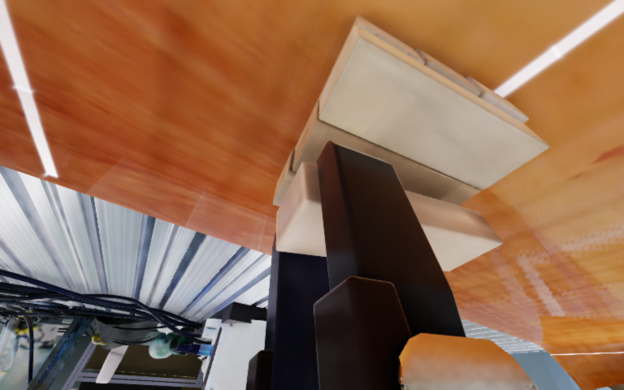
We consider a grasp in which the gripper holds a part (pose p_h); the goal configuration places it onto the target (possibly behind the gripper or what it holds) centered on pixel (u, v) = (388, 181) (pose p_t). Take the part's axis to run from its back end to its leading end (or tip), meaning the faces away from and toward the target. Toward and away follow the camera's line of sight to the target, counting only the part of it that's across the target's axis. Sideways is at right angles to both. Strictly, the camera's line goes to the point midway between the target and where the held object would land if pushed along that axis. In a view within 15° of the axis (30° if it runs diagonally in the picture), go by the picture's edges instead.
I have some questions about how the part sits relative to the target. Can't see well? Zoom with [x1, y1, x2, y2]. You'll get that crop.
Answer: [190, 0, 550, 360]
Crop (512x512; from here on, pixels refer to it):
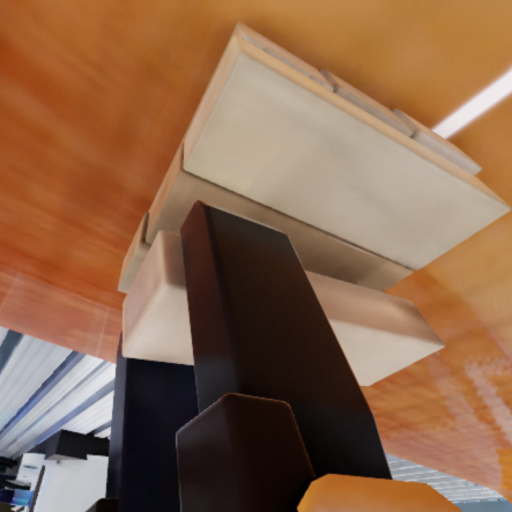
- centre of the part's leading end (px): [276, 300]
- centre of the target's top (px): [282, 257]
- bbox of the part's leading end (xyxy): [122, 227, 411, 343]
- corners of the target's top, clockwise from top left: [179, 169], [417, 271], [349, 315], [143, 243]
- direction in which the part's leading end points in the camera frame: [-0.10, -0.73, 0.67]
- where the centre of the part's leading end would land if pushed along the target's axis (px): [268, 262]

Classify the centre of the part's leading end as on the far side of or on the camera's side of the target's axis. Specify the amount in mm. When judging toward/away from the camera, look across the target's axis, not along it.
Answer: far side, 0.2 mm

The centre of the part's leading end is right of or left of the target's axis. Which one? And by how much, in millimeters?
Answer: left, 4.1 mm

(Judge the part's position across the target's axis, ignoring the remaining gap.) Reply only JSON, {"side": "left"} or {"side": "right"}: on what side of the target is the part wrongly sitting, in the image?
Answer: {"side": "left"}

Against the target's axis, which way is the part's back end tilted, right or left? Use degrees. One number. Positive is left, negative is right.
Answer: -8
